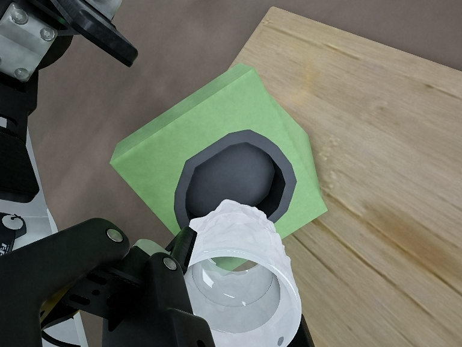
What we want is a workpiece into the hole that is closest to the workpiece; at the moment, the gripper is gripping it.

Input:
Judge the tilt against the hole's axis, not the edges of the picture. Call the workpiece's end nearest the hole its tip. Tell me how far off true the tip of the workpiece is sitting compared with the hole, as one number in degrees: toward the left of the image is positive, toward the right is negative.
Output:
-12°

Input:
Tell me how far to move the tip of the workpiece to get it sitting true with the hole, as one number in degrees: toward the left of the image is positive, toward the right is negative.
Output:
12°

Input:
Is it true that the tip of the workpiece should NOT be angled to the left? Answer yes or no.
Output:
no

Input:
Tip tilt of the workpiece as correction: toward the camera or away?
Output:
As correction, the tip should be tilted 12° toward the camera.

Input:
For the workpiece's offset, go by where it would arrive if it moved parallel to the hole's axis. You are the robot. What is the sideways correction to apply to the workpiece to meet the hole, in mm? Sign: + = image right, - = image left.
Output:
+12.2 mm

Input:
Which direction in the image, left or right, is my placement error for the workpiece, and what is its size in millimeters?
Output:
Left, 12.2 mm

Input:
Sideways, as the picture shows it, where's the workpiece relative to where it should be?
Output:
Too far left

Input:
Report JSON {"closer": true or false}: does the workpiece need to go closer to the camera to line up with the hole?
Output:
{"closer": true}

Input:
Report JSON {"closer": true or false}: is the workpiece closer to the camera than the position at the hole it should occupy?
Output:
{"closer": false}
